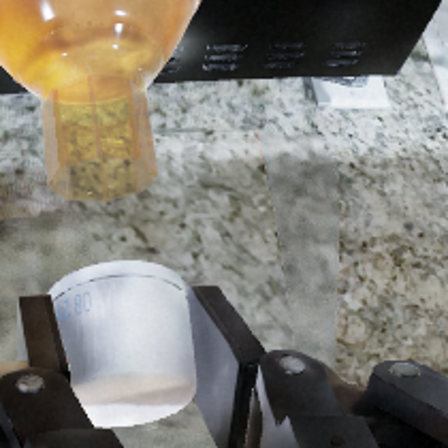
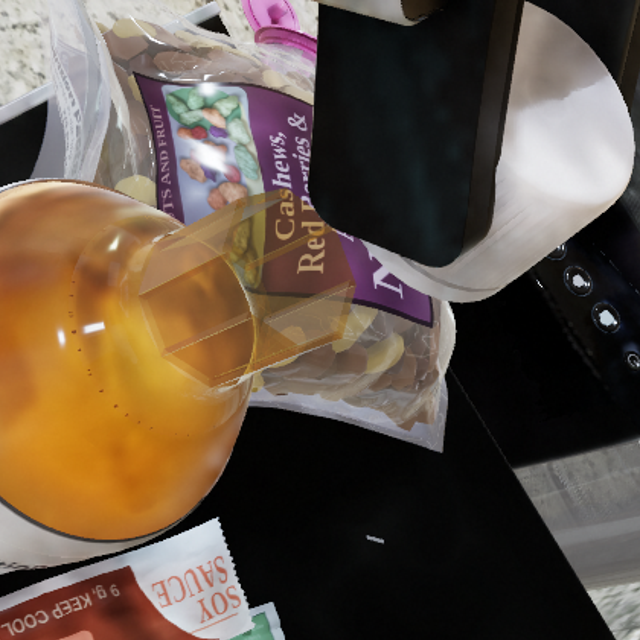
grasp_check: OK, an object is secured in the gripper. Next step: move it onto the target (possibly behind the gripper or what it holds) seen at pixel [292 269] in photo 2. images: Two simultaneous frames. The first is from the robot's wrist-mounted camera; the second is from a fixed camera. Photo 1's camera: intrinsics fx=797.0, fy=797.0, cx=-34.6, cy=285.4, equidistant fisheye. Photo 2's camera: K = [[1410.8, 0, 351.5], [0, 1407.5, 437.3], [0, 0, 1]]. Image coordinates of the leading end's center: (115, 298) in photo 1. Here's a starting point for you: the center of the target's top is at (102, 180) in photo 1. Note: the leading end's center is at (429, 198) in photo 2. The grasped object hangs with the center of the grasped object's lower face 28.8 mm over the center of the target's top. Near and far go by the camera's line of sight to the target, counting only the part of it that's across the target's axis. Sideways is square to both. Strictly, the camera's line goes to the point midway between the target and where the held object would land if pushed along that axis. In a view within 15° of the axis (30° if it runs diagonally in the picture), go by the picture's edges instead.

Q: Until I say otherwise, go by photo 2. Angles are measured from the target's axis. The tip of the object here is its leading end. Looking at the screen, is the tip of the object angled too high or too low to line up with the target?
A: Too low
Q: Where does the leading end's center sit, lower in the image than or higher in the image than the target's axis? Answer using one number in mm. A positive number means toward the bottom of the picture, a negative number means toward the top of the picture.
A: -1
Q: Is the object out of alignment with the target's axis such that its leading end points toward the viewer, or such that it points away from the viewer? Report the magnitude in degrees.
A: 3 deg away
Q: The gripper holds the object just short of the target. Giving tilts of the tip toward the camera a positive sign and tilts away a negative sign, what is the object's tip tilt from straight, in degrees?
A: -3°
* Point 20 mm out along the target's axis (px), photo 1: (112, 261)
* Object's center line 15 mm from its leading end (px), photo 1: (122, 361)
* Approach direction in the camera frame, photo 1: [-0.05, -0.95, 0.32]
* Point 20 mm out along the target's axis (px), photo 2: (387, 225)
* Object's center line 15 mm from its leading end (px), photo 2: (500, 137)
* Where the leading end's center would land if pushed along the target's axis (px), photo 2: (288, 265)
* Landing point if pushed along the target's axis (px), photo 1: (101, 178)
